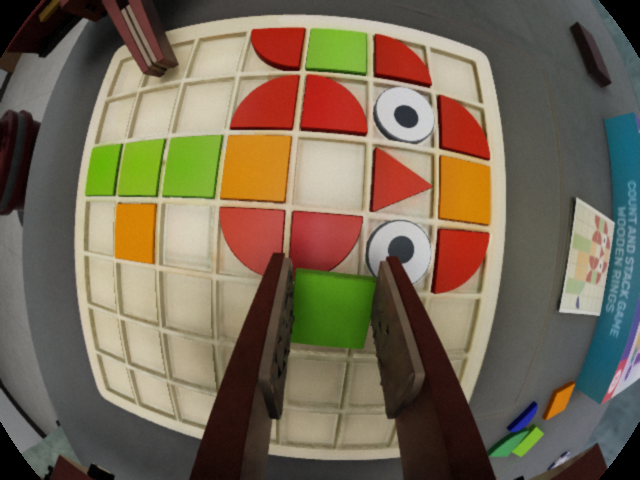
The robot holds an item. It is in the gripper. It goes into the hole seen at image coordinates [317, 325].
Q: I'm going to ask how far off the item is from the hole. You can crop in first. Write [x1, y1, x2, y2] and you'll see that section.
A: [210, 190, 410, 390]
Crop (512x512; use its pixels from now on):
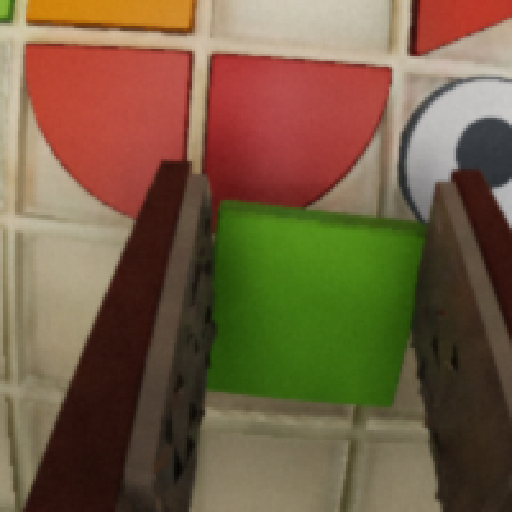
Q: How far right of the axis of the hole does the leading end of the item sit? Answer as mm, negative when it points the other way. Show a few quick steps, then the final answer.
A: Leading end at [310, 303], hole at [275, 346]
Gap along the axis ≈ 10.4 mm
Pushed straight in, it lands at [307, 282]
Its miss has a component of 33.6 px right
Scale that way ≈ 6.73 px/mm
Offset = 33.6 / 6.73 = 5.0 mm
Answer: 5.0
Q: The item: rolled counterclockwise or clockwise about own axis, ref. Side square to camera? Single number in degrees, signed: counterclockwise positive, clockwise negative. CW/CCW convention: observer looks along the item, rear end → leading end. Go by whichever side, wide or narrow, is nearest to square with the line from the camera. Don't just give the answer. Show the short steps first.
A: Across its leading end, its midline runs from [211, 292] to [406, 312]
Square to the camera, that would run from [211, 310] to [408, 293]
So it's rolled about 12° clockwise
Answer: -12
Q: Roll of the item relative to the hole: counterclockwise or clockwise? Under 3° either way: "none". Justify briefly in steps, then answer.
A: Across its leading end, its midline runs from [211, 292] to [406, 312]
Matched to the hole, that would run from [211, 295] to [407, 308]
So it's rolled about 2° clockwise
Answer: none
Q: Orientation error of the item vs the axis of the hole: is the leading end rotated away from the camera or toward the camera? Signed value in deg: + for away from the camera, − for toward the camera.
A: -10
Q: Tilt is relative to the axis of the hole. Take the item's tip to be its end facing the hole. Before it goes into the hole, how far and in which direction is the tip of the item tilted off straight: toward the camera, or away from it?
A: 10° toward the camera
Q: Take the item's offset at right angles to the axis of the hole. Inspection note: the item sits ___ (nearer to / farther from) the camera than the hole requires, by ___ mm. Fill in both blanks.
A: Nearer to, 10.1 mm
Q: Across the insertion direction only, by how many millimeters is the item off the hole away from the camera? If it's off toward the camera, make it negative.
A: -10.1 mm
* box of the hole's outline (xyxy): [185, 253, 372, 429]
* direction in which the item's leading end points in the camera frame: [0.00, -0.20, 0.98]
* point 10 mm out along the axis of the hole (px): [274, 372]
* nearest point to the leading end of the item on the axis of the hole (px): [274, 374]
